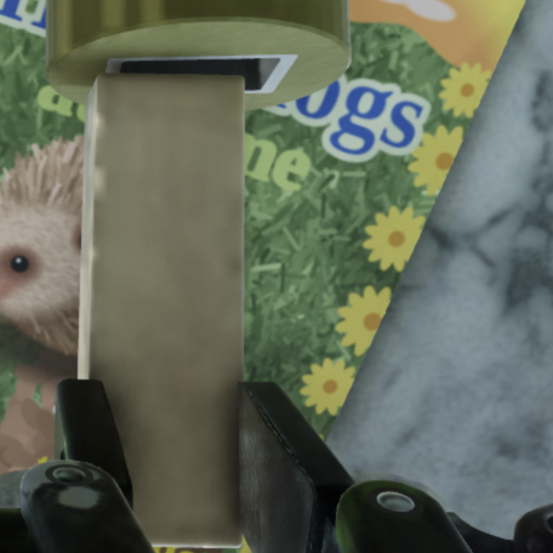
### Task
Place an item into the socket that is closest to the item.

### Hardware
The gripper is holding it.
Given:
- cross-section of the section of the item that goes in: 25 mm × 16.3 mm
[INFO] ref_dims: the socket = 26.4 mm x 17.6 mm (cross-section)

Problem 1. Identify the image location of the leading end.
(161, 86)
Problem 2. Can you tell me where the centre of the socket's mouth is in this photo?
(194, 75)
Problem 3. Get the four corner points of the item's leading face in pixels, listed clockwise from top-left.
(97, 70), (245, 74), (219, 102), (84, 98)
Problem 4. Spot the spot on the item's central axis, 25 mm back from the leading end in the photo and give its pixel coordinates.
(163, 228)
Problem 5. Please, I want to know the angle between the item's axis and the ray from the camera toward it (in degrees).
73
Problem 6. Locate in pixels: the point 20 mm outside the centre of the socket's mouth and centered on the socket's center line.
(197, 187)
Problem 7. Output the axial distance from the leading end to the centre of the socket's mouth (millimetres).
2.4
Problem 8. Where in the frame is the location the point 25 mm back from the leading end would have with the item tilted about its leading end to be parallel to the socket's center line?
(164, 228)
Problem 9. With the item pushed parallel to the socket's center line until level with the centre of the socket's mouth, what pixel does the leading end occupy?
(161, 73)
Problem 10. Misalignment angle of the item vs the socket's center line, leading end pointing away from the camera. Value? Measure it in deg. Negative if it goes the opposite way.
0
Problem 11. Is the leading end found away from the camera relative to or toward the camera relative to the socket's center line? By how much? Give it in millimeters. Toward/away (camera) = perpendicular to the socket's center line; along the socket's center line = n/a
2.1 mm toward
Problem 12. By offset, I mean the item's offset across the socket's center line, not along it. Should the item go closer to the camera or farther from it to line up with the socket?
Farther
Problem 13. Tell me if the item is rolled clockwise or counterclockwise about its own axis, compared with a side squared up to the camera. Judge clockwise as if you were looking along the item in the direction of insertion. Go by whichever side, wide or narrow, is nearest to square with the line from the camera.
clockwise
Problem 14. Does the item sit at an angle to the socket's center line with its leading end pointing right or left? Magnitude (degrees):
0°
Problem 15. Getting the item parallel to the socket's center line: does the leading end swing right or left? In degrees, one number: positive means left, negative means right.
0
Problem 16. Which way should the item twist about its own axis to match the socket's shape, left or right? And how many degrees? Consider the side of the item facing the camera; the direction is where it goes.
6° left
